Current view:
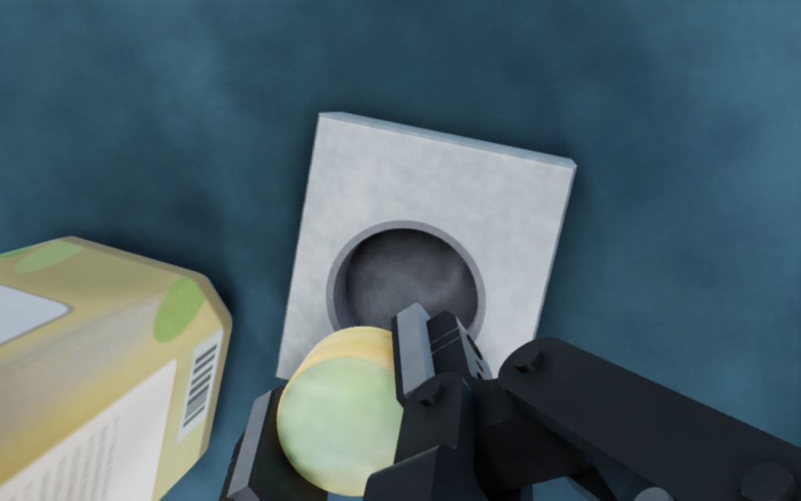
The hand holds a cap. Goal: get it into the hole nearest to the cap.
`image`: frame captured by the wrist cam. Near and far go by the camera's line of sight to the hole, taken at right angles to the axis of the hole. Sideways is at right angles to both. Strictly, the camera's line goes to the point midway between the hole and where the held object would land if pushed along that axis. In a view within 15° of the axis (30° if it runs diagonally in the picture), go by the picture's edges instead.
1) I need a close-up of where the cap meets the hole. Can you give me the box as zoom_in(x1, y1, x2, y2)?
zoom_in(200, 111, 590, 501)
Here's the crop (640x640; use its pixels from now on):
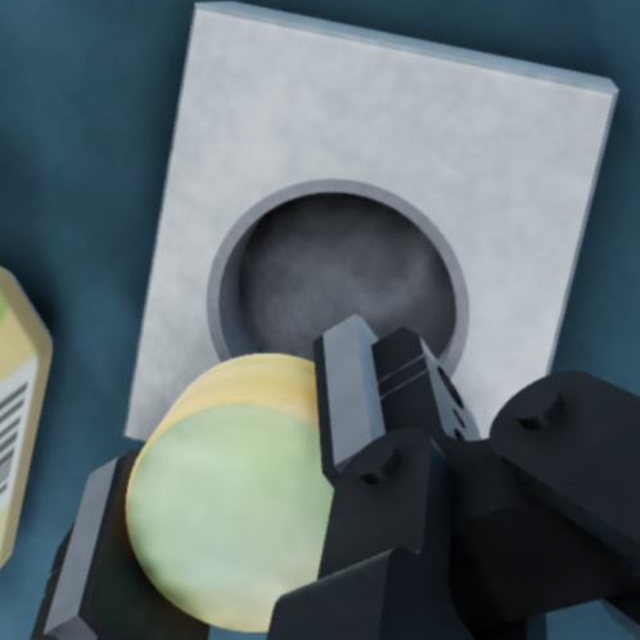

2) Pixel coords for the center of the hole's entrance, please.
(335, 310)

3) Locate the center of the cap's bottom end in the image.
(272, 461)

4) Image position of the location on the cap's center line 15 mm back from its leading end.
(255, 502)

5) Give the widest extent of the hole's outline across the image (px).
240

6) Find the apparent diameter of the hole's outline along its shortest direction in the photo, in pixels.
228

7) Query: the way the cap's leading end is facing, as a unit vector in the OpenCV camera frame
[0.10, -0.18, 0.98]

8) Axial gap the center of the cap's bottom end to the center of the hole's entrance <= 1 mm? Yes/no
no

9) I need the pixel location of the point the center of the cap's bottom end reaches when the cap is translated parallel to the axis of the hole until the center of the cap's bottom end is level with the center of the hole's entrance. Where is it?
(286, 436)

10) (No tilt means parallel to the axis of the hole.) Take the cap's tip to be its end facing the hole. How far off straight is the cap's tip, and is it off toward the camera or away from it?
2°, away from the camera

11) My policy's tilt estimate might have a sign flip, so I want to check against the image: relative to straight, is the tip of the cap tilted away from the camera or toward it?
The tip is tilted away from the camera.

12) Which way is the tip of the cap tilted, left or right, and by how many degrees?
Left, 3 degrees

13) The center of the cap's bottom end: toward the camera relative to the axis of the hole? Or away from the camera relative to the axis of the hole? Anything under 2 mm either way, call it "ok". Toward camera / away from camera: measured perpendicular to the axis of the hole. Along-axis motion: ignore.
away

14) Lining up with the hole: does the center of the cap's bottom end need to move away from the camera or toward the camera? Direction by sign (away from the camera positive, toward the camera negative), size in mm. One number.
-21
